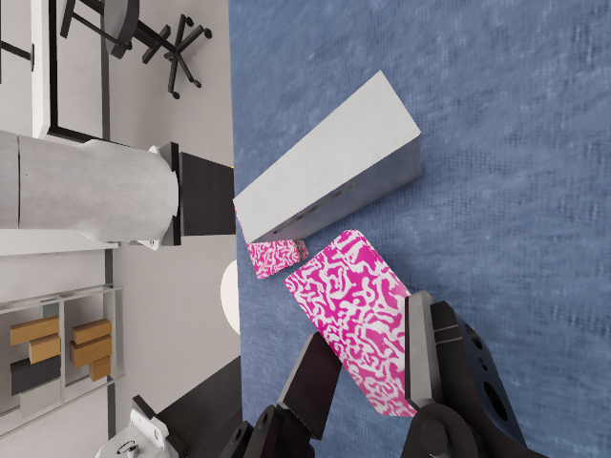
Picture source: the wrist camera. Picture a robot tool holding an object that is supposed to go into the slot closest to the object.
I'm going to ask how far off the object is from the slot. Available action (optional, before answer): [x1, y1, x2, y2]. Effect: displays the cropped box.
[100, 88, 470, 458]
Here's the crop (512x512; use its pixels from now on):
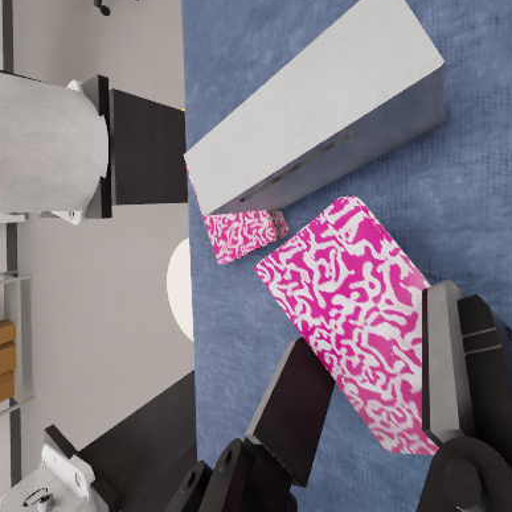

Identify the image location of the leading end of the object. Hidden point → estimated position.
[293, 234]

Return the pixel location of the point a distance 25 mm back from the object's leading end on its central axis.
[337, 289]

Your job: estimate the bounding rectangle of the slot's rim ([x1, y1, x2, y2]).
[239, 130, 354, 202]

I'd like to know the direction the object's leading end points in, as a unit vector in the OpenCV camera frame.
[-0.62, -0.77, 0.14]

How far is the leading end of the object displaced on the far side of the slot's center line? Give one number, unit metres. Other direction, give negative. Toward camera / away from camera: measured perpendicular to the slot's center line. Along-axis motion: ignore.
-0.0071

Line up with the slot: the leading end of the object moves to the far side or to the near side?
Far side

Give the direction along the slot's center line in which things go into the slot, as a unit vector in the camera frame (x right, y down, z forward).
[-0.37, -0.90, 0.22]

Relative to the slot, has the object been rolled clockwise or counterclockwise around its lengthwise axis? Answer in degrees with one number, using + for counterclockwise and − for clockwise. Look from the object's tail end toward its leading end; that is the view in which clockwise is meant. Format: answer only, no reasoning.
11

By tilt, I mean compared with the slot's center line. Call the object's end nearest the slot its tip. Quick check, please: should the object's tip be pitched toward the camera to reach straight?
No

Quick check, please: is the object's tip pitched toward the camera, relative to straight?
Yes

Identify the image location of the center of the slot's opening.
[289, 171]

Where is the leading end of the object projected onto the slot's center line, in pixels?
[313, 227]

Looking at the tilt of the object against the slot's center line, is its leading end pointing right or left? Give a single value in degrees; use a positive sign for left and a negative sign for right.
16

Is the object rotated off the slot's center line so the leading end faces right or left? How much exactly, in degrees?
16° left

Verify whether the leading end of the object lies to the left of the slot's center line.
Yes

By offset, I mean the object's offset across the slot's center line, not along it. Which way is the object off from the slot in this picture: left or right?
left

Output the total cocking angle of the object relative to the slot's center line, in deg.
17
